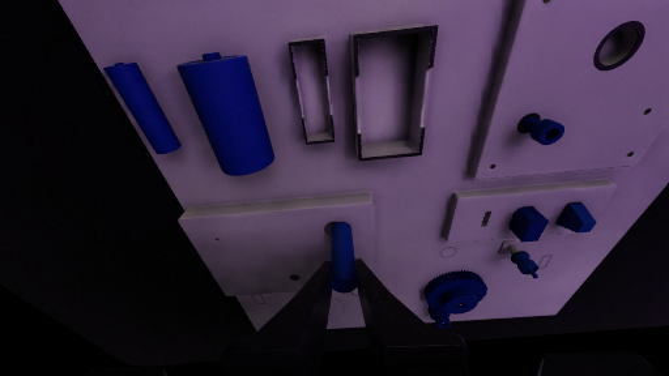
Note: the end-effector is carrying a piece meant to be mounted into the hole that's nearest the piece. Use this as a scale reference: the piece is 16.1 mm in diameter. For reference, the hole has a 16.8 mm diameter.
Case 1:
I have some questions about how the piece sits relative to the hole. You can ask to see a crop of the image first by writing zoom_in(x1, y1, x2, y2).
zoom_in(270, 180, 410, 320)
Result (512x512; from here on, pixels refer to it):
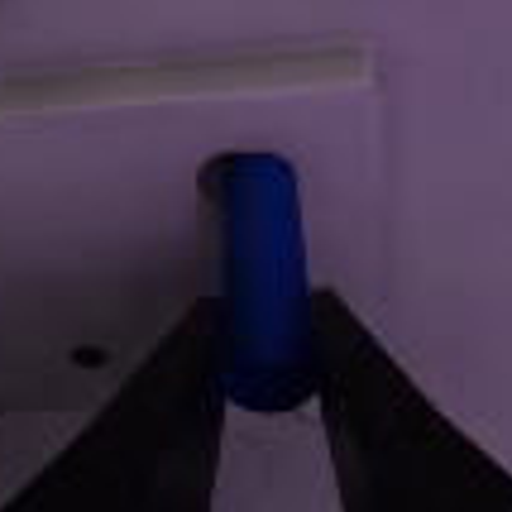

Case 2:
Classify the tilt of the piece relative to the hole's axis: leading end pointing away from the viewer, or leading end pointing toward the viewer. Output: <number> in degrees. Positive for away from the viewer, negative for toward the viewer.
0

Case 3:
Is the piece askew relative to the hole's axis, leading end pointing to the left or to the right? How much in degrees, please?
0°
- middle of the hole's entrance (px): [235, 181]
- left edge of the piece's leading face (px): [221, 179]
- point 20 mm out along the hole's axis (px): [236, 253]
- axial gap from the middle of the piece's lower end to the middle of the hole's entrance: 1.7 mm
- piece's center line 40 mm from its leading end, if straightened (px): [268, 340]
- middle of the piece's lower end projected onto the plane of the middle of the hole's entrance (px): [259, 172]
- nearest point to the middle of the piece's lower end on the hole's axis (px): [235, 186]
